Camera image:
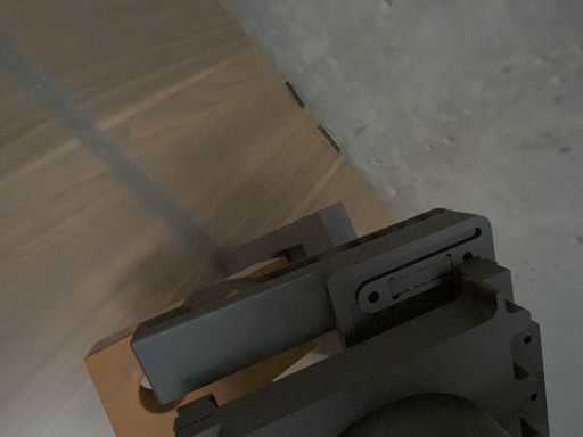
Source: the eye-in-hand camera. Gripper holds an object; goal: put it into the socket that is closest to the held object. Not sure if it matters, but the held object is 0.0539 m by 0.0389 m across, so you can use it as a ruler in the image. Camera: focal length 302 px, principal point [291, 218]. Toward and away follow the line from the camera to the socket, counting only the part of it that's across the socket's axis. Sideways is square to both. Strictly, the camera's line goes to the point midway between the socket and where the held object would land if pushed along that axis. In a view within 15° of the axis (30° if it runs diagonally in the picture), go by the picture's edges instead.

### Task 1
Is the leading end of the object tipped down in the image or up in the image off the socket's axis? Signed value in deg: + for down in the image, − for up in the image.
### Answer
+3

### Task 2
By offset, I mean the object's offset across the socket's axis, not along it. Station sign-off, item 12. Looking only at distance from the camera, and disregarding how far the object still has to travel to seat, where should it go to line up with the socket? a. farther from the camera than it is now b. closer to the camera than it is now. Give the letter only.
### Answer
b

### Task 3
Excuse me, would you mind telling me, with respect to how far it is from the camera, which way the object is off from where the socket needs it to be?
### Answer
Too far from the camera

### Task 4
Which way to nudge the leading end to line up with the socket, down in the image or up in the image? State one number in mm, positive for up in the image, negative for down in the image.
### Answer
+0.9

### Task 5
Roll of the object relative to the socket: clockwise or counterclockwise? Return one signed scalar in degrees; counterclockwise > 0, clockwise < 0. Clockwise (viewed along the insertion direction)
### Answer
0

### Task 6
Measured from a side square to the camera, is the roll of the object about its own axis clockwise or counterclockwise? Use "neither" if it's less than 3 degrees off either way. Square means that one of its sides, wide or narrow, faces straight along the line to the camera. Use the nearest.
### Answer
clockwise

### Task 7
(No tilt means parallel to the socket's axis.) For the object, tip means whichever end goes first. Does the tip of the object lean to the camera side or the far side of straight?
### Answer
It leans to the camera side, by 6°.

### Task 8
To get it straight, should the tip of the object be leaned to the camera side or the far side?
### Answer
Lean it 6° to the far side.
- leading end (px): [288, 298]
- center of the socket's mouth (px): [301, 288]
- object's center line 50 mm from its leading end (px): [215, 342]
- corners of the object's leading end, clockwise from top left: [259, 262], [285, 255], [323, 342], [291, 334]
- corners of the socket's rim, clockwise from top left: [268, 254], [301, 243], [340, 328], [301, 326]
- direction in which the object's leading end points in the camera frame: [0.79, -0.34, 0.52]
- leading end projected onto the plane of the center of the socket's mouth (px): [299, 291]
